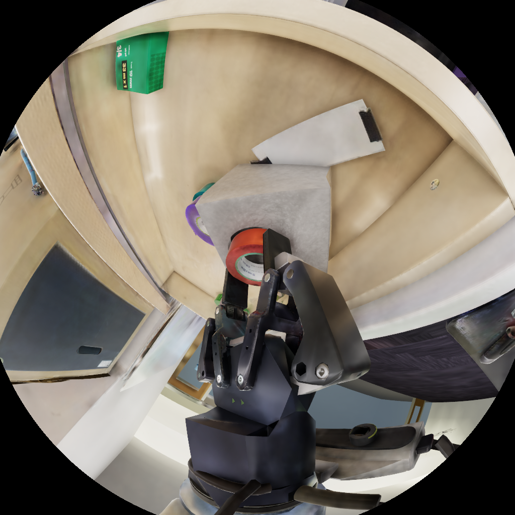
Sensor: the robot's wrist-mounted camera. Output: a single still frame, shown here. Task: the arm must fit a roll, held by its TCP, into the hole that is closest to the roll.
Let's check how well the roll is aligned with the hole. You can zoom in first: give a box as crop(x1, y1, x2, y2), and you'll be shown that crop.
crop(200, 180, 330, 310)
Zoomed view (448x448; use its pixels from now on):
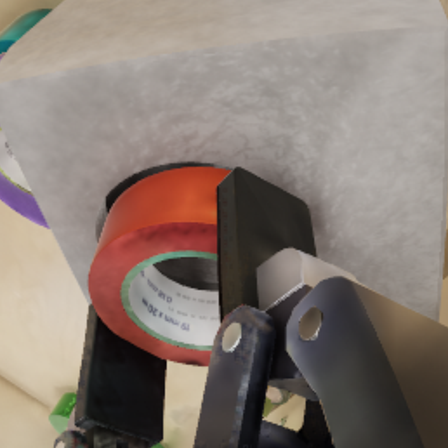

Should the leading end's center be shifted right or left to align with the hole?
left

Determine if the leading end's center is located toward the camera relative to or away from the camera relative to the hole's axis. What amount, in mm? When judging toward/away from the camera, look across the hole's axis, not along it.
toward, 1 mm

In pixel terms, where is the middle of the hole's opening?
(198,245)

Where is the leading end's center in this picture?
(207,247)

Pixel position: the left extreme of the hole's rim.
(94,227)

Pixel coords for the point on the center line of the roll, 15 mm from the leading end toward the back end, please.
(200,292)

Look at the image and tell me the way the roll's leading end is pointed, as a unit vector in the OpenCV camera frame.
[0.12, -0.73, 0.67]

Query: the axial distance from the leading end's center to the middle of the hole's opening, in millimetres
1 mm

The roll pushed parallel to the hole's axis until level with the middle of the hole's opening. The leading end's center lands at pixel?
(207,245)

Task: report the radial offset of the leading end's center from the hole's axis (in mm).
2 mm
